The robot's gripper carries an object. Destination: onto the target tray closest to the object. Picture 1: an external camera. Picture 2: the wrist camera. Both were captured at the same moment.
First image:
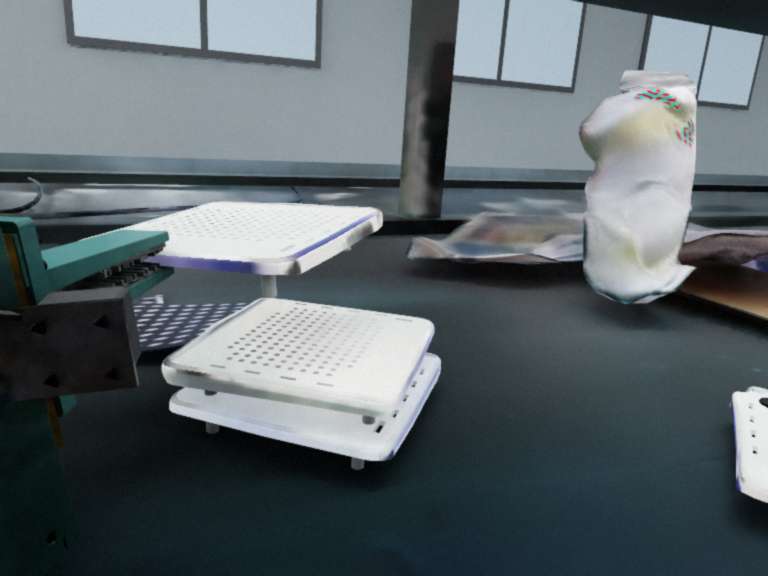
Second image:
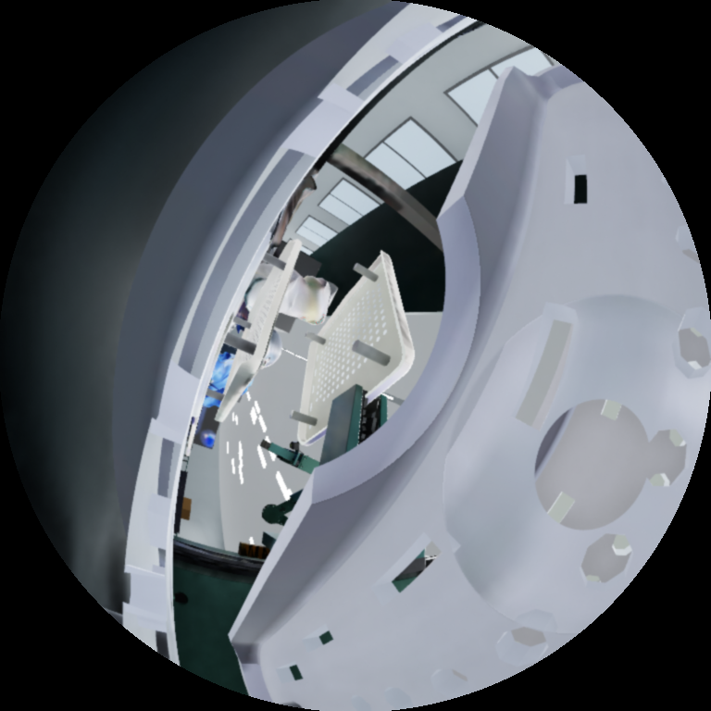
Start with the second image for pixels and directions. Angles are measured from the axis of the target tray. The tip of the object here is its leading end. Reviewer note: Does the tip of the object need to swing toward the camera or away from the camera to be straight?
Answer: The tip needs to swing 5° toward the camera.

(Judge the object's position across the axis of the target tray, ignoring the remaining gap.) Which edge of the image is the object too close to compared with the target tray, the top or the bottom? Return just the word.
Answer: top

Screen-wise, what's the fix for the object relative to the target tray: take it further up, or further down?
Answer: Take it further down on the screen.

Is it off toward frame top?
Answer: Yes

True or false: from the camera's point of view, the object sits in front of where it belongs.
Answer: True

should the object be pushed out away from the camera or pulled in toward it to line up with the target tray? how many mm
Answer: pushed out away from the camera, 33 mm

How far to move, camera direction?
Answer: 33 mm away from the camera.
